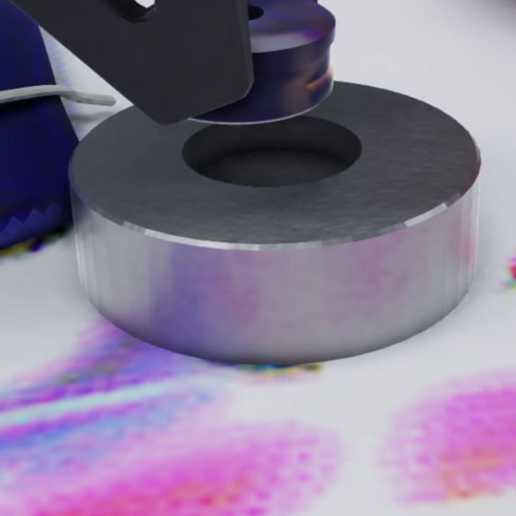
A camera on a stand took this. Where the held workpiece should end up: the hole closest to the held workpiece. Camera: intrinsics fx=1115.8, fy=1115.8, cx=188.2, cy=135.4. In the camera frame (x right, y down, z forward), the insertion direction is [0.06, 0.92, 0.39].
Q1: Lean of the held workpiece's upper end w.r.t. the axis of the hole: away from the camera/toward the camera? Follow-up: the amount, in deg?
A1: toward, 1°

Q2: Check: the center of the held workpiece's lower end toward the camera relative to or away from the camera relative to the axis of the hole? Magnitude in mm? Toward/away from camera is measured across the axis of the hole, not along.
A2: toward, 11.9 mm

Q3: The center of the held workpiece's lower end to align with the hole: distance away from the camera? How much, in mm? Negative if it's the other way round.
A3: 11.9

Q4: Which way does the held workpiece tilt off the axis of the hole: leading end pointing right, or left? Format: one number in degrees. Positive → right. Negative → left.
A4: -2

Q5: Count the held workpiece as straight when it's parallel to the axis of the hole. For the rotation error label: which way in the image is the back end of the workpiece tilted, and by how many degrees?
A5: Right, 2°
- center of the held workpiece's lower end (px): (235, 88)
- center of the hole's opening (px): (271, 147)
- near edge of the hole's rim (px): (273, 186)
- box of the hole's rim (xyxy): [182, 113, 362, 186]
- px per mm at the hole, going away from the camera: 2.6
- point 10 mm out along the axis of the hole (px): (269, 88)
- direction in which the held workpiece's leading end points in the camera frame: [0.01, 0.91, 0.41]
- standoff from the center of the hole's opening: 14.7 mm
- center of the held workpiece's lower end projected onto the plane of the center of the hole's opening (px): (239, 181)
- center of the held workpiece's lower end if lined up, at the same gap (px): (268, 59)
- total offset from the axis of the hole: 13.0 mm
